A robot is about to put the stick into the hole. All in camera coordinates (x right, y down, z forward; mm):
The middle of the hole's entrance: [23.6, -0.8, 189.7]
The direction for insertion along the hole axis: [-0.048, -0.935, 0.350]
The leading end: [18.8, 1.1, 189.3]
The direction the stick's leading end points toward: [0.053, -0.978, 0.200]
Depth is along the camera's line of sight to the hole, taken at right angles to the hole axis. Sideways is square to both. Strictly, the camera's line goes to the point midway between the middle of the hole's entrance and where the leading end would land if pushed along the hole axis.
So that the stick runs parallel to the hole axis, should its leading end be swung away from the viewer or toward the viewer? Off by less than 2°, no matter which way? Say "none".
Away
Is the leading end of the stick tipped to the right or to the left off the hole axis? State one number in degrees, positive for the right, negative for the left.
7
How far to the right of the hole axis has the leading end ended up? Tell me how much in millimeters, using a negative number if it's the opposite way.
-5
